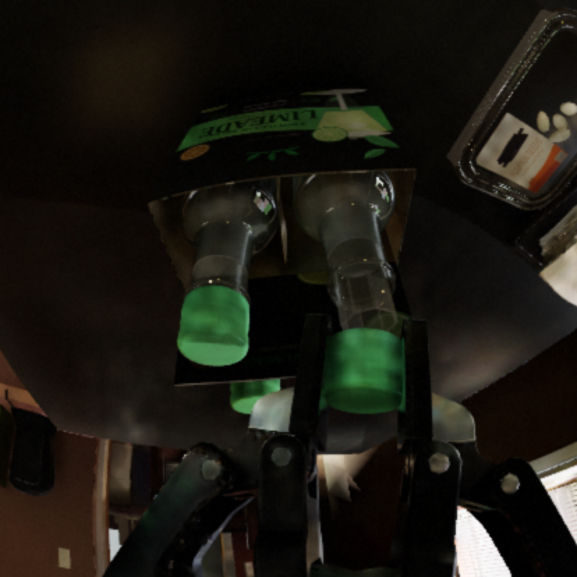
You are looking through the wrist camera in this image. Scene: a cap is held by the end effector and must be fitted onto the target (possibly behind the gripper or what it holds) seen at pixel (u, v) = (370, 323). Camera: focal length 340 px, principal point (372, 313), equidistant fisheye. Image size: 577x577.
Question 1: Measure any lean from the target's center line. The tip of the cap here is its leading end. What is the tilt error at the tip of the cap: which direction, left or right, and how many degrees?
Right, 11.6°
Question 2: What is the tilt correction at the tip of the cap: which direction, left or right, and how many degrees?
Left, 11.6°
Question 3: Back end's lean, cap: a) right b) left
b
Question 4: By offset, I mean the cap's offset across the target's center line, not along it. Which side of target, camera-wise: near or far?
Near.
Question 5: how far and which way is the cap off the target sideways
3.1 mm left
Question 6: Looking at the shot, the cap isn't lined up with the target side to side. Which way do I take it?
Right
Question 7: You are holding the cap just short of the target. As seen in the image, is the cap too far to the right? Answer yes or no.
No
